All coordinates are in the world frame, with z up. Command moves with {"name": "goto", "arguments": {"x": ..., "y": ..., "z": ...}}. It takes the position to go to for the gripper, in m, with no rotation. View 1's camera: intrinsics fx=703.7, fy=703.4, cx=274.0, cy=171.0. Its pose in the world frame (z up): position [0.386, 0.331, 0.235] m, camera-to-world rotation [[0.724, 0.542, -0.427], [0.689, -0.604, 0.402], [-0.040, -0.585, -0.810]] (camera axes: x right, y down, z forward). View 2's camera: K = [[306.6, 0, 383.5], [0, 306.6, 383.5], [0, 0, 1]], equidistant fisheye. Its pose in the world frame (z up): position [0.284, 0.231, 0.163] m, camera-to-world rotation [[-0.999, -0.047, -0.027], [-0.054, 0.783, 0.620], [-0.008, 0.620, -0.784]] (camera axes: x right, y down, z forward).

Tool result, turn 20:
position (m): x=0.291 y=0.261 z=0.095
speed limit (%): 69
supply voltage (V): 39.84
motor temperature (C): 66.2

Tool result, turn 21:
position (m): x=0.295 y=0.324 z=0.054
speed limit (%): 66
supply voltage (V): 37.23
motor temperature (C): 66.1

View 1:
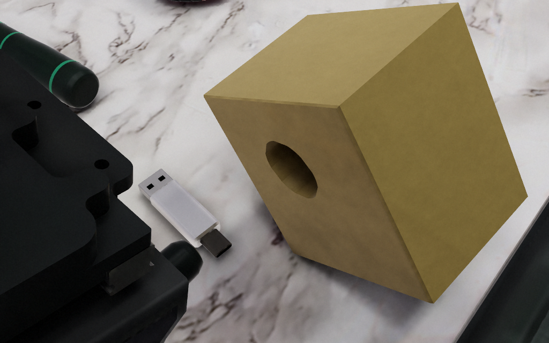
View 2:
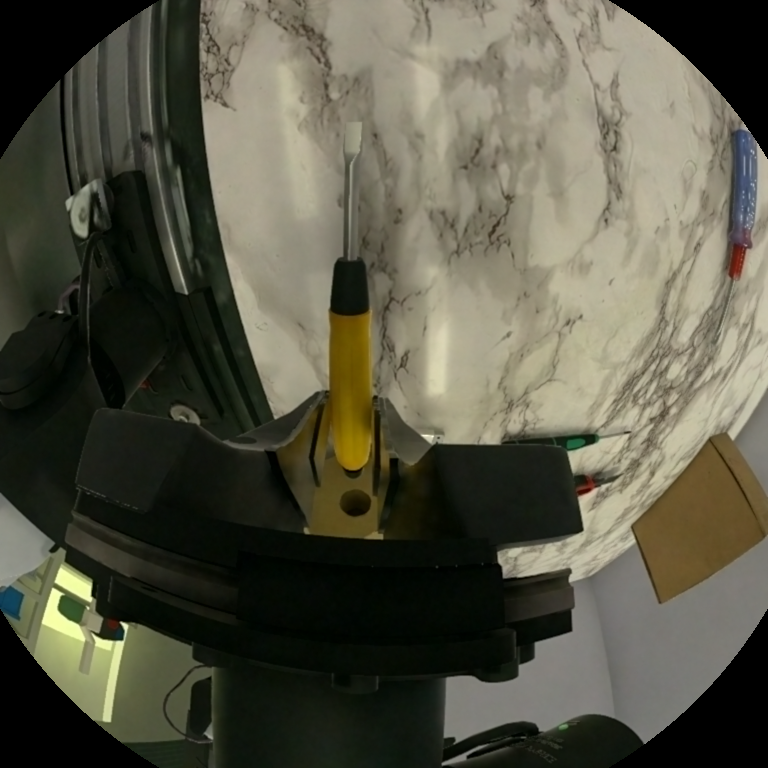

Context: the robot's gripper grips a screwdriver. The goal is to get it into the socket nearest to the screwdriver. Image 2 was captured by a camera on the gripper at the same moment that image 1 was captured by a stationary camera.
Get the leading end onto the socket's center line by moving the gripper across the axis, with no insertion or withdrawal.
{"name": "goto", "arguments": {"x": 0.295, "y": 0.324, "z": 0.051}}

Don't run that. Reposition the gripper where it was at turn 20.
{"name": "goto", "arguments": {"x": 0.291, "y": 0.261, "z": 0.095}}

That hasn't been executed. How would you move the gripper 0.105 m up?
{"name": "goto", "arguments": {"x": 0.295, "y": 0.324, "z": 0.159}}
